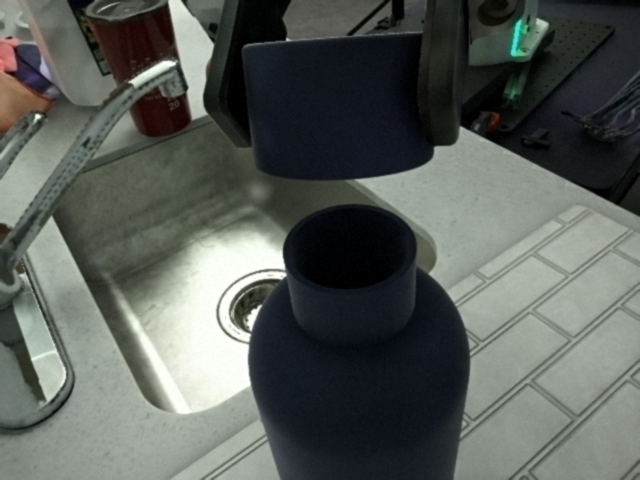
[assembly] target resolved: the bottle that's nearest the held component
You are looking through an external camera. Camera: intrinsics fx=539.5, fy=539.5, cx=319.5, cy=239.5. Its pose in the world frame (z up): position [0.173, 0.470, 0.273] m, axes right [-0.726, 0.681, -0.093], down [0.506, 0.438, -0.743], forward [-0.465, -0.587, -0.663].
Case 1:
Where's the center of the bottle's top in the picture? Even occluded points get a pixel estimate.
(348, 245)

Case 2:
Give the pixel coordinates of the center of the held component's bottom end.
(343, 160)

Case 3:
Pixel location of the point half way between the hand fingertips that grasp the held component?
(328, 136)

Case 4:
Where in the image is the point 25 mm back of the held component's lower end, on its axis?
(337, 50)

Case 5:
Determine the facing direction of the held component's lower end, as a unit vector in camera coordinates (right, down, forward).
[0.07, 0.94, 0.33]

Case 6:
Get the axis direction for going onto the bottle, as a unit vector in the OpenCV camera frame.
[0.09, 0.74, 0.66]

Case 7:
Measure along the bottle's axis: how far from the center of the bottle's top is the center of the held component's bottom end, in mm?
27.3 mm

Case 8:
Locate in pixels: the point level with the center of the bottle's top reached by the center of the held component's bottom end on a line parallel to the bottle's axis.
(349, 244)

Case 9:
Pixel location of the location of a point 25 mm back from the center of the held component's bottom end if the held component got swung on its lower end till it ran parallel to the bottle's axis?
(335, 60)

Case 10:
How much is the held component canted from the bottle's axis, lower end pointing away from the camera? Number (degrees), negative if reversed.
-22.1

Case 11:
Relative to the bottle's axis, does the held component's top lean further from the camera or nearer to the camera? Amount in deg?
further, 22.1°

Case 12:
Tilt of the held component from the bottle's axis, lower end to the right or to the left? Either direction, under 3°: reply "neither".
neither

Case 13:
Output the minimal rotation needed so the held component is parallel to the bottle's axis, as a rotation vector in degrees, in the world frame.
[-15, 16, 0]

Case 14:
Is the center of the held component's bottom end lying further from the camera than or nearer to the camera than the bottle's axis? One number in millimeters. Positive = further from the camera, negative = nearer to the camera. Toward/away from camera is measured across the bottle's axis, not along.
0.2

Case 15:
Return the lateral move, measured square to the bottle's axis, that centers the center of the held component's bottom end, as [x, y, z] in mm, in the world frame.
[0.3, 0.0, 0.0]

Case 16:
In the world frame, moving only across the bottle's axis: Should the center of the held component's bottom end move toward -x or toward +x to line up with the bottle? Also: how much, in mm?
+x, 0.3 mm
